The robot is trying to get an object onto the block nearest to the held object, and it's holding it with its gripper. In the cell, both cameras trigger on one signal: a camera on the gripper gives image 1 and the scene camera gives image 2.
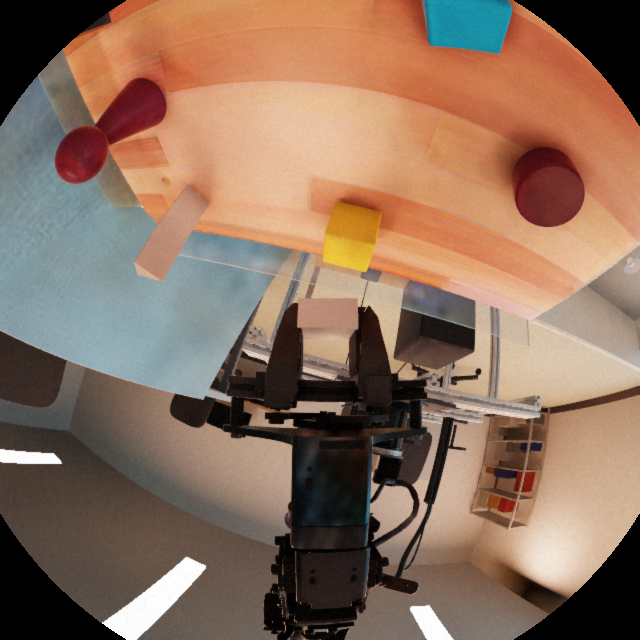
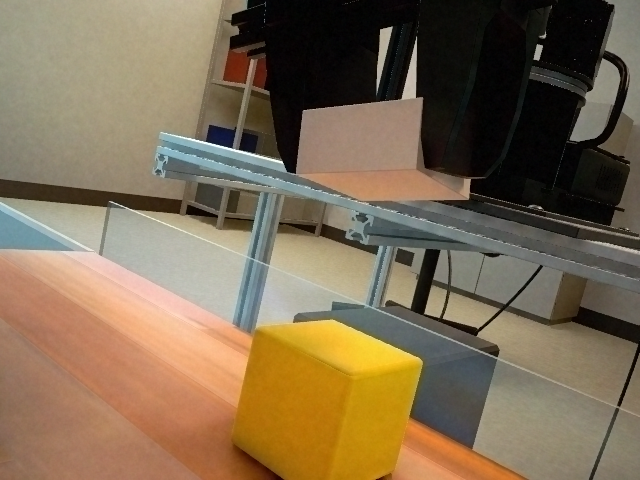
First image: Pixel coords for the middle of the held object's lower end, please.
[329, 307]
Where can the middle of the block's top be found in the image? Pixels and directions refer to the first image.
[346, 254]
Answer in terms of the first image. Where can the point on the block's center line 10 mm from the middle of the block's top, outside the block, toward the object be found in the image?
[343, 267]
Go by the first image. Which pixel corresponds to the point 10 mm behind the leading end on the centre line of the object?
[328, 325]
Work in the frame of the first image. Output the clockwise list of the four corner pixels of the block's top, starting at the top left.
[324, 232], [376, 245], [366, 273], [322, 262]
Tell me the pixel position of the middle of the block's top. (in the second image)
[340, 342]
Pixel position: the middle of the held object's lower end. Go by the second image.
[384, 187]
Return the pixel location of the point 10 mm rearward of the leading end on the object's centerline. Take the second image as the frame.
[388, 144]
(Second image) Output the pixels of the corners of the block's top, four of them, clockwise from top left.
[252, 324], [332, 317], [426, 359], [352, 375]
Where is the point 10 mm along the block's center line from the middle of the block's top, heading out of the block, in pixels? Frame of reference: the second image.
[350, 301]
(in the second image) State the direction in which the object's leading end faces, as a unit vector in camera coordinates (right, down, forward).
[-0.11, 0.99, -0.11]
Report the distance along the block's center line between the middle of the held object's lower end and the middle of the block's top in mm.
37 mm
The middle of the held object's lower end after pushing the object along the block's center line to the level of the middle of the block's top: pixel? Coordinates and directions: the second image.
[346, 345]
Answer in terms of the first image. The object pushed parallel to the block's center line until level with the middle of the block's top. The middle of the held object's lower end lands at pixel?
[344, 253]
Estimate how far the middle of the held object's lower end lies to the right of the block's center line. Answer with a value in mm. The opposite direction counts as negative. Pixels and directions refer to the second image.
1
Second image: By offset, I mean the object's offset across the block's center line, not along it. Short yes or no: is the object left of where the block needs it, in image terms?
No
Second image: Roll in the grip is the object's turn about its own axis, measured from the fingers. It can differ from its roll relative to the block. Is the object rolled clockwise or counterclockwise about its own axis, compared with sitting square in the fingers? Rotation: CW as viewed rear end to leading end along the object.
counterclockwise
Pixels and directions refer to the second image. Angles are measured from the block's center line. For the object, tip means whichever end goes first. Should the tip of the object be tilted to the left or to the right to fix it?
The tip should be tilted to the left.
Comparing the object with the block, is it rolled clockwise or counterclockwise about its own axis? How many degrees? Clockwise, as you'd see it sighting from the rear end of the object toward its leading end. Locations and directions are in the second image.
counterclockwise, 5°
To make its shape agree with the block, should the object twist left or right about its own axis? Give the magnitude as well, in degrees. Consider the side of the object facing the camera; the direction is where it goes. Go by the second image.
left, 5°
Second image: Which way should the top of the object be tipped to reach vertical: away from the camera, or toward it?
toward
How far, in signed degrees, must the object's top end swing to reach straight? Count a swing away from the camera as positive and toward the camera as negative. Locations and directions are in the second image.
-13°
